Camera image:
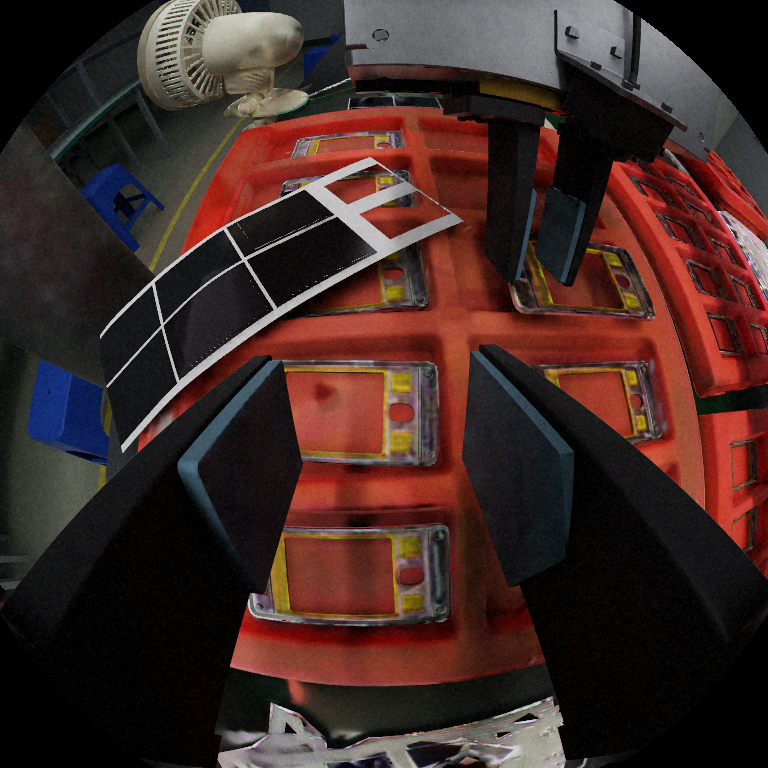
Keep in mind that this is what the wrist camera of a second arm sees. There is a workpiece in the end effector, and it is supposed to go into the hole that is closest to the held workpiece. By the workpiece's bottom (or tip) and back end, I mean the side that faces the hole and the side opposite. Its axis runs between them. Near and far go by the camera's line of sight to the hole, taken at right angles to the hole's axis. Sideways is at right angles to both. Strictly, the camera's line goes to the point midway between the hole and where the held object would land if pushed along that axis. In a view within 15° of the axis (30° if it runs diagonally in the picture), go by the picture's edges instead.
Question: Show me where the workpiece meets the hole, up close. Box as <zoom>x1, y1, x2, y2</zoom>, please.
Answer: <zoom>360, 140, 710, 490</zoom>
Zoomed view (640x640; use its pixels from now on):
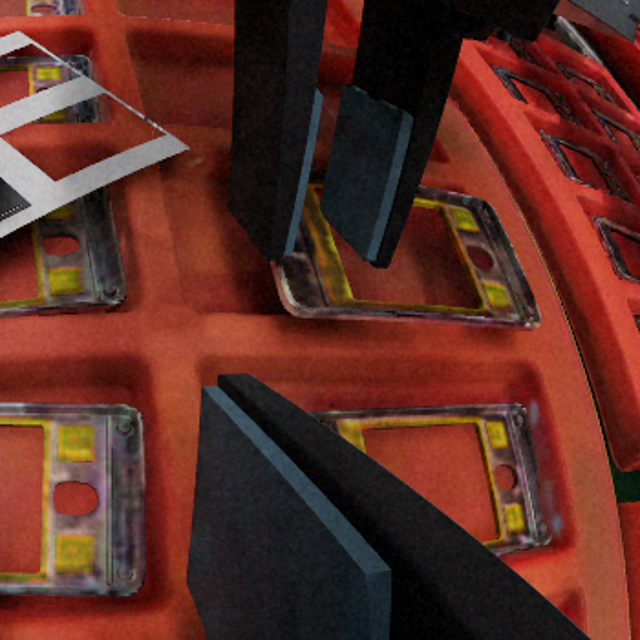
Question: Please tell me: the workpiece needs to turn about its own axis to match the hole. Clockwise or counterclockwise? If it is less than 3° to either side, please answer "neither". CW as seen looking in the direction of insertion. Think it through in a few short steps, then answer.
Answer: Across its bottom, its midline runs from (378, 188) to (432, 326)
Matched to the hole, that would run from (378, 188) to (432, 326)
So it's rolled about 0°
Answer: neither
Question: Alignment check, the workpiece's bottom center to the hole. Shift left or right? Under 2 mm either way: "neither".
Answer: Left
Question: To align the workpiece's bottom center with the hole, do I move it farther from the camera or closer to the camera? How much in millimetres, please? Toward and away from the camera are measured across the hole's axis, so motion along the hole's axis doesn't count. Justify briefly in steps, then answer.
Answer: Bottom at (405, 251), hole at (359, 232)
Gap along the axis ≈ 14.8 mm
Pushed straight in, it lands at (383, 278)
Its miss has a component of 20.2 px closer to the camera
Scale that way ≈ 1.99 px/mm
Offset = 20.2 / 1.99 = 10.2 mm
Answer: 10.2 mm farther
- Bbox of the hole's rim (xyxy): [154, 146, 524, 329]
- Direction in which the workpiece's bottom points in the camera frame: [0.01, 0.29, 0.96]
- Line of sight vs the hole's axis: 49°
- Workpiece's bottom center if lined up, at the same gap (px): (379, 203)
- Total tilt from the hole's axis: 0°
